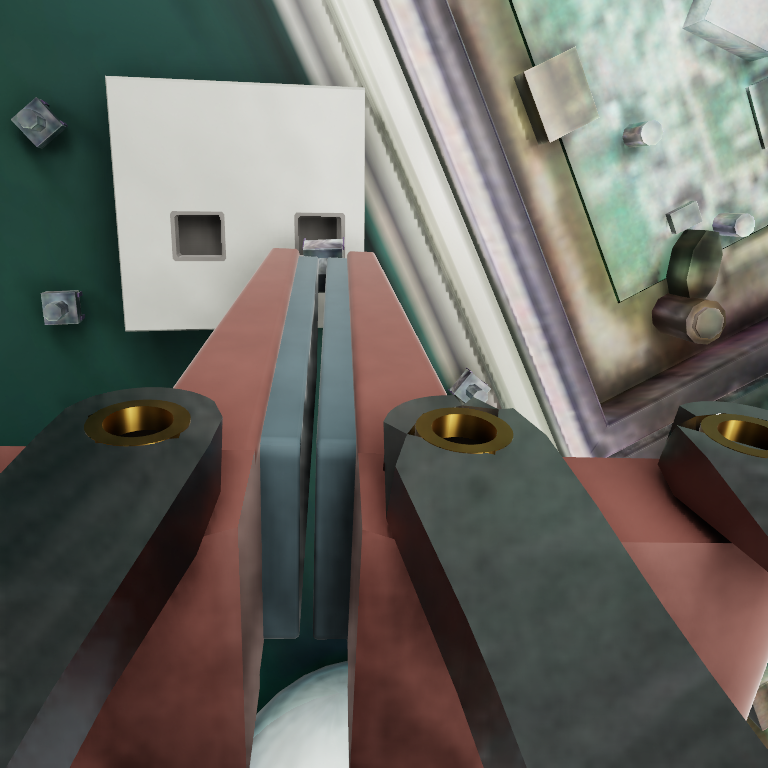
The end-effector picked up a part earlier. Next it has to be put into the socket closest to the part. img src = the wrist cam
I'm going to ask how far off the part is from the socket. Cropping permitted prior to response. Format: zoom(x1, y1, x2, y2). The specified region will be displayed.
zoom(240, 190, 370, 320)
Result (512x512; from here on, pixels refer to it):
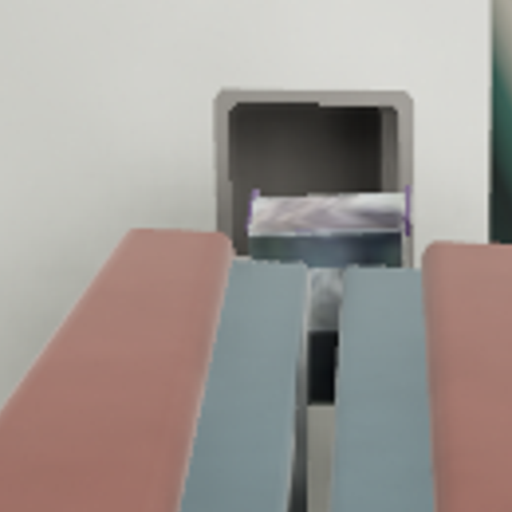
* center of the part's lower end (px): (336, 247)
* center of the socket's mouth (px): (315, 185)
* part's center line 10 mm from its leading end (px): (324, 361)
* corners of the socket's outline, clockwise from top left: (229, 103), (399, 105), (399, 265), (231, 265)
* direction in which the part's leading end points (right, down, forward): [-0.02, -0.59, 0.81]
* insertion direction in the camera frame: [-0.19, -0.24, 0.95]
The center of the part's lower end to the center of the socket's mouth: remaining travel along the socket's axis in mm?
Unclear when looking along the axis: probably 0 to 10 mm. A side view would help.
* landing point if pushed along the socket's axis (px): (317, 237)
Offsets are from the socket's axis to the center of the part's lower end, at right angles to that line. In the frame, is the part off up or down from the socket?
down
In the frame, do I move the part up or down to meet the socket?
up
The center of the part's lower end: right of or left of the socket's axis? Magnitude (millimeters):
0.0 mm
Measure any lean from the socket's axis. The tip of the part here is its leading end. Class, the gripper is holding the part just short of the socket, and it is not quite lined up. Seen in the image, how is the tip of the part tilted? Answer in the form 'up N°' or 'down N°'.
up 22°
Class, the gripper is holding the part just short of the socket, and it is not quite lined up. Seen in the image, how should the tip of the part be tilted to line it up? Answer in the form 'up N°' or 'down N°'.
down 22°
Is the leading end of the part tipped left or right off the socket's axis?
right
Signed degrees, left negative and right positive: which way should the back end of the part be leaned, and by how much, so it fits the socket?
+9°
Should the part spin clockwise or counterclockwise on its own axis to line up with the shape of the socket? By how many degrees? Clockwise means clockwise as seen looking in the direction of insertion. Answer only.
clockwise, 4°
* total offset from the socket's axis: 2.2 mm
